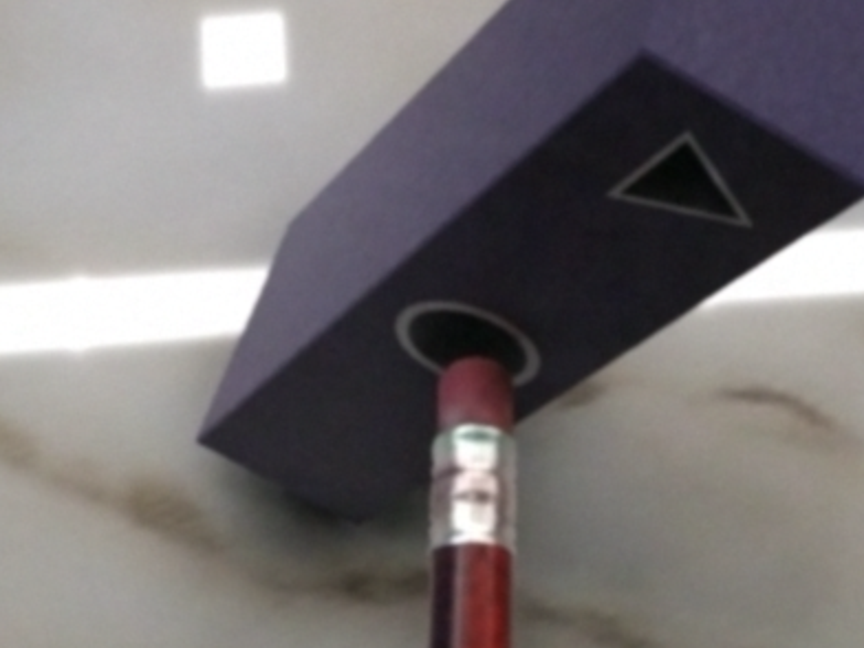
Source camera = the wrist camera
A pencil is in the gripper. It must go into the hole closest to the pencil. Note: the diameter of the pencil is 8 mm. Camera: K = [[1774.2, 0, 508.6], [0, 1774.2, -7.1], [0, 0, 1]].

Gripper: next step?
Tilt the pencil's rear end 14.5° left and 2.7° farther from the camera, pivoting on its leading end. Move the pencil 2 mm left and 2 mm farther from the camera. Then guide it straight in.
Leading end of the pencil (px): (476, 372)
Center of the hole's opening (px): (467, 345)
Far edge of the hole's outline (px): (457, 375)
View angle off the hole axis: 60.6°
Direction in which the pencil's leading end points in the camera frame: [0.01, -0.74, 0.67]
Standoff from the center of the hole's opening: 4 mm
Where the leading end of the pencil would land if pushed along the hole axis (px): (487, 340)
